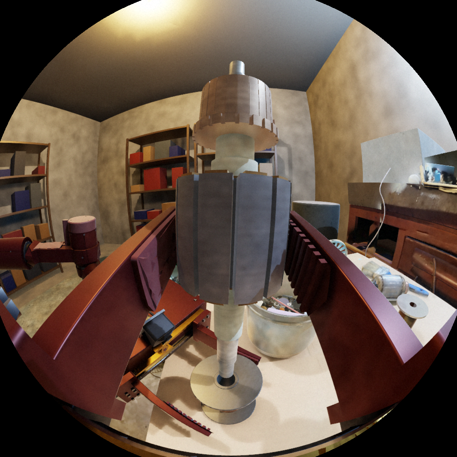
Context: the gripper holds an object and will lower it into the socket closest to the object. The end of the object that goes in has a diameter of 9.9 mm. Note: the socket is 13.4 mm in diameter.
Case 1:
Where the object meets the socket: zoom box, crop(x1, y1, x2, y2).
crop(170, 330, 270, 430)
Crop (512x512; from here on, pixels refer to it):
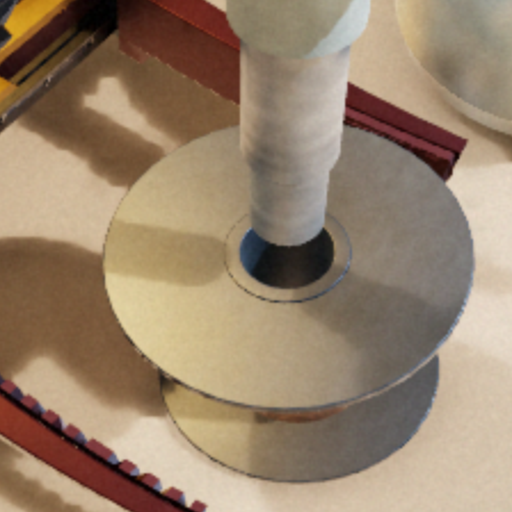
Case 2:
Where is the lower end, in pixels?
[286, 220]
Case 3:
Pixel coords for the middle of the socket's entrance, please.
[287, 250]
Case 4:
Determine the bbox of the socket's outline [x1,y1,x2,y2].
[240, 215, 334, 288]
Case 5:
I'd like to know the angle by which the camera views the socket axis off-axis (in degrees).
26
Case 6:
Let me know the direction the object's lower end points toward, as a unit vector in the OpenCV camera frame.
[-0.03, 0.99, 0.16]
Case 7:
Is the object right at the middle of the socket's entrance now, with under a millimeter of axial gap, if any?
no
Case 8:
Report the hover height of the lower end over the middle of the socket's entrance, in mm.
14.6
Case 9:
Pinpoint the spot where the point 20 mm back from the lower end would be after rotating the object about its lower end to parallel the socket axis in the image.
[280, 149]
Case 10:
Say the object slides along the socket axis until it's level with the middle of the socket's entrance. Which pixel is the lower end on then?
[290, 261]
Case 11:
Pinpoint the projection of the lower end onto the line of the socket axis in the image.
[283, 209]
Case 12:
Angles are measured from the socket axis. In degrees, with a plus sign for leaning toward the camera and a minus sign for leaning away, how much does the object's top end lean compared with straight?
-3°
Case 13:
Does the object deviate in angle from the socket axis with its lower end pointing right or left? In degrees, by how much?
4° left
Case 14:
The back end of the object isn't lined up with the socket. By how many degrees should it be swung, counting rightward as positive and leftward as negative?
-4°
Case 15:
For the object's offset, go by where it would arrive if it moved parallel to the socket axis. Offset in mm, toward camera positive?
2.1 mm
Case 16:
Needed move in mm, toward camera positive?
-2.1 mm
